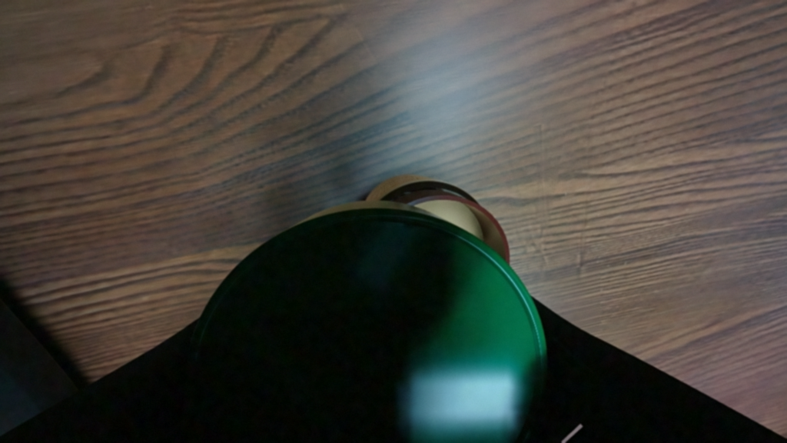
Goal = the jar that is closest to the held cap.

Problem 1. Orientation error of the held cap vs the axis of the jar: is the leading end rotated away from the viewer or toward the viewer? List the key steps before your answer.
Leading end at (375, 327)
20 mm back along its center line: (377, 387)
If it were straight, that would be at (379, 398)
The difference has a component of 10.3 px toward the viewer
At about 4.49 px/mm, that's 10.3 / 4.49 = 2.3 mm
Its tail end leans asin(2.3 / 20) = 7° that way, so its leading end points away from the viewer
Answer: Away
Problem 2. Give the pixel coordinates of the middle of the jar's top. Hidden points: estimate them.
(438, 269)
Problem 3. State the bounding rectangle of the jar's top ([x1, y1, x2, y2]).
[363, 195, 509, 334]
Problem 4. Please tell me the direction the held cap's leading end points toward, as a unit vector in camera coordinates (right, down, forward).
[-0.09, -0.12, 0.99]
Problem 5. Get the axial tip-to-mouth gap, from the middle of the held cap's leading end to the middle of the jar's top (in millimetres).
32.4
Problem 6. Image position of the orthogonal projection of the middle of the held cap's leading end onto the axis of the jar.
(471, 320)
